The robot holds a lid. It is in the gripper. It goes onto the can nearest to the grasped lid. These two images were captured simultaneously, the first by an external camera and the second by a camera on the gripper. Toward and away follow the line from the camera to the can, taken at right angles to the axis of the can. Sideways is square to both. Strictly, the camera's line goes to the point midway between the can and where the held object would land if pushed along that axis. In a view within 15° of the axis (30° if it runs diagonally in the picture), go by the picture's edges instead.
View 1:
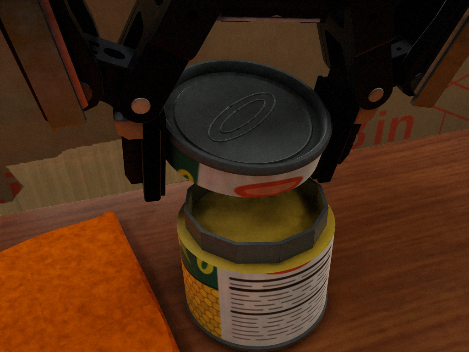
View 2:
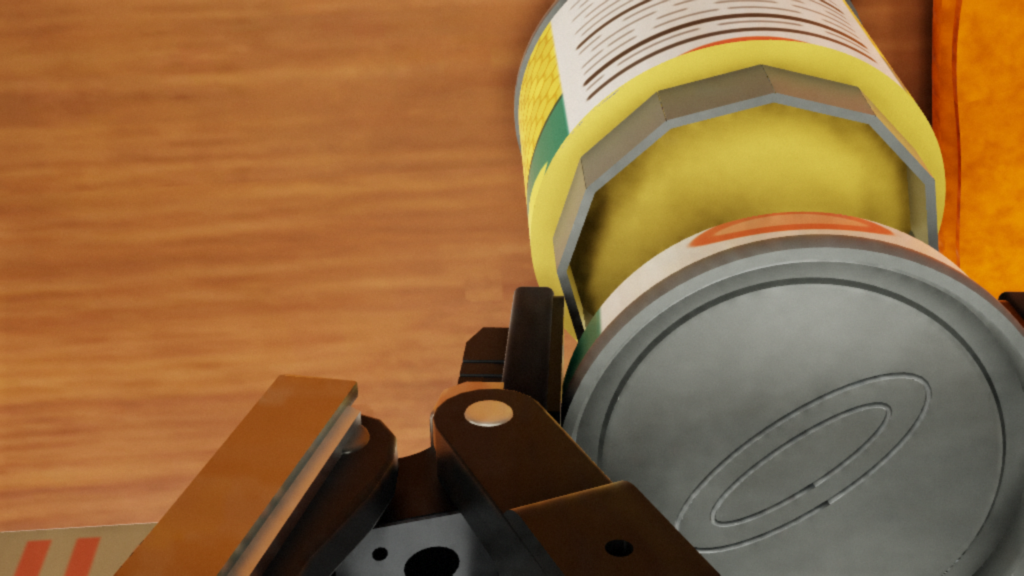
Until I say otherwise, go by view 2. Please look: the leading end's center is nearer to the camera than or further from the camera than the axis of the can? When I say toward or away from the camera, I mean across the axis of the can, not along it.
further
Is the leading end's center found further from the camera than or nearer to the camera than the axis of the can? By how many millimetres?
further, 12.4 mm
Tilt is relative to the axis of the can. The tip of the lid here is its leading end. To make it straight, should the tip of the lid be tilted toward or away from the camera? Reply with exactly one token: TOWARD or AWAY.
TOWARD
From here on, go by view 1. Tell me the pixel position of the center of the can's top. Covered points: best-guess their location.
[255, 197]
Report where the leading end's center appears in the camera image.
[240, 135]
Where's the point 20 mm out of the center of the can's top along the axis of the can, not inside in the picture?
[255, 152]
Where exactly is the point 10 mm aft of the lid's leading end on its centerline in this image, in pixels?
[244, 114]
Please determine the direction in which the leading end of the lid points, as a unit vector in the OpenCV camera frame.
[-0.14, 0.69, 0.71]
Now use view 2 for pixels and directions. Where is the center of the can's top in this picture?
[748, 266]
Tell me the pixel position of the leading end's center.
[786, 430]
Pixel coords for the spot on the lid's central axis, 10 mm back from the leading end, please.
[799, 467]
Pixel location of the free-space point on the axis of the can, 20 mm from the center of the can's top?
[780, 355]
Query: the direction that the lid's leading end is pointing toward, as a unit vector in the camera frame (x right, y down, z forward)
[0.06, -0.35, 0.93]
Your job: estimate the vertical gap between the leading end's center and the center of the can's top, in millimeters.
21.4 mm
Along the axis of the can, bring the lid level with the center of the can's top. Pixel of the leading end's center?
[753, 332]
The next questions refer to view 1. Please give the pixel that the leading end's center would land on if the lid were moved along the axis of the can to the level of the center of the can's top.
[241, 182]
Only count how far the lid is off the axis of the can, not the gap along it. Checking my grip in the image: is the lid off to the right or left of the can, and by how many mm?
Left, 5.5 mm
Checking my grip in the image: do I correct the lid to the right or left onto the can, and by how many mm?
Right, 5.5 mm
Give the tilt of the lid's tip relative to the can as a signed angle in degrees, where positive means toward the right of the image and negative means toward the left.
-10°
